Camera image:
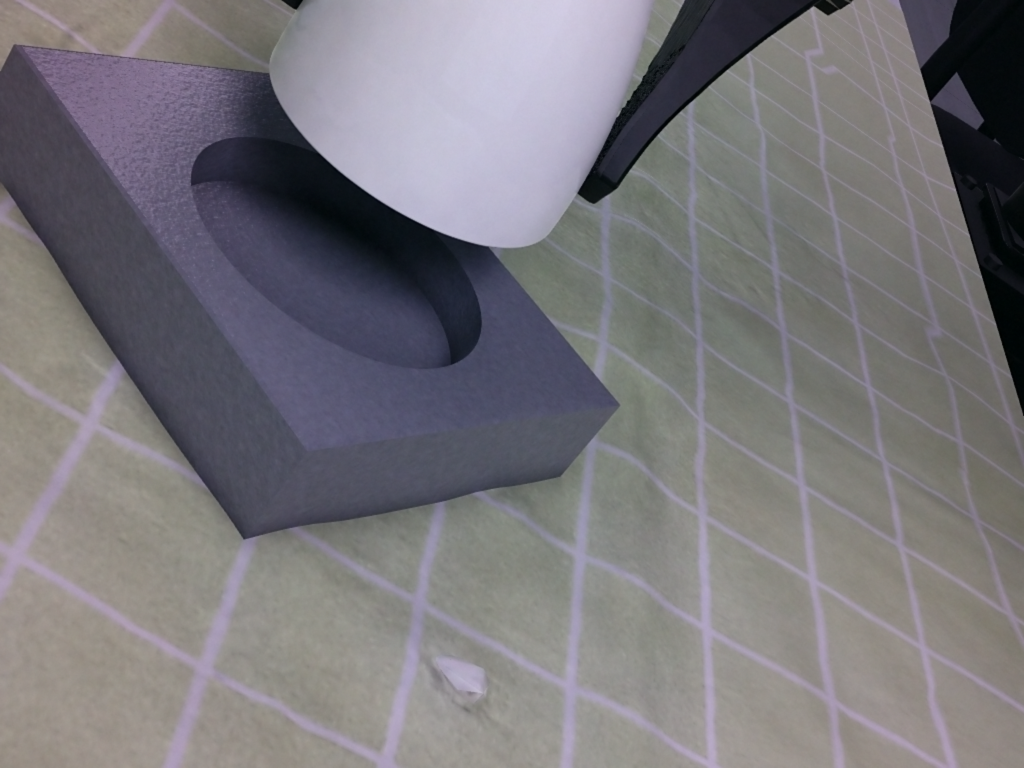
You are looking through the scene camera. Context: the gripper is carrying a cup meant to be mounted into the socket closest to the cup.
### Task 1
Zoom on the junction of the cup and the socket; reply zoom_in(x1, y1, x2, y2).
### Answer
zoom_in(110, 10, 650, 550)
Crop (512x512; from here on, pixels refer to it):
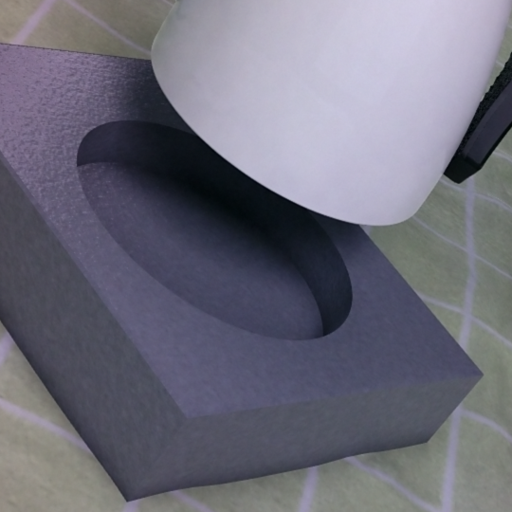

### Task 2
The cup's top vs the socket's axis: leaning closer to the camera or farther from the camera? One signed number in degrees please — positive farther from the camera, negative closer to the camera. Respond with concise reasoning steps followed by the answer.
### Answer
If it were straight, the cup would be seen about 66° from end-on
It's seen about 65° from end-on
Its top leans 66 - 65 = 1° closer to the camera, so its bottom points farther from the camera
=> -1

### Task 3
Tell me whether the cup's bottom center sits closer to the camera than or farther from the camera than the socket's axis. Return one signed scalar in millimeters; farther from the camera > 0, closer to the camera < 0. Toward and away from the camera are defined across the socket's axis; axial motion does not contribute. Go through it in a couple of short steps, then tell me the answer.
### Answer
Bottom at (288, 124), socket at (219, 225)
Gap along the axis ≈ 25.5 mm
Pushed straight in, it lands at (237, 200)
Its miss has a component of 31.6 px farther from the camera
Scale that way ≈ 1.85 px/mm
Offset = 31.6 / 1.85 = 17.1 mm
=> 17.1

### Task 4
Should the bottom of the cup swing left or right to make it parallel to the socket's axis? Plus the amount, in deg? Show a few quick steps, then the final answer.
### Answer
Bottom at (288, 124)
30 mm back along its center line: (349, 26)
If it were straight, that would be at (353, 28)
The difference has a component of 3.5 px left
At about 4.24 px/mm, that's 3.5 / 4.24 = 0.8 mm
Its top leans asin(0.8 / 30) = 2° that way, so its bottom points right
=> 2° left

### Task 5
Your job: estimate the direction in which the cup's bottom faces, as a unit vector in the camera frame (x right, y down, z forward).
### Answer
[-0.52, 0.69, 0.50]

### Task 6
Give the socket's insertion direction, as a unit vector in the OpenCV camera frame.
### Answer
[-0.54, 0.69, 0.48]

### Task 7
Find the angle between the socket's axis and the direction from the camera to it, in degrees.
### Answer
62

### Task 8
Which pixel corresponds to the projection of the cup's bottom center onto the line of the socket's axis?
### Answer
(271, 147)
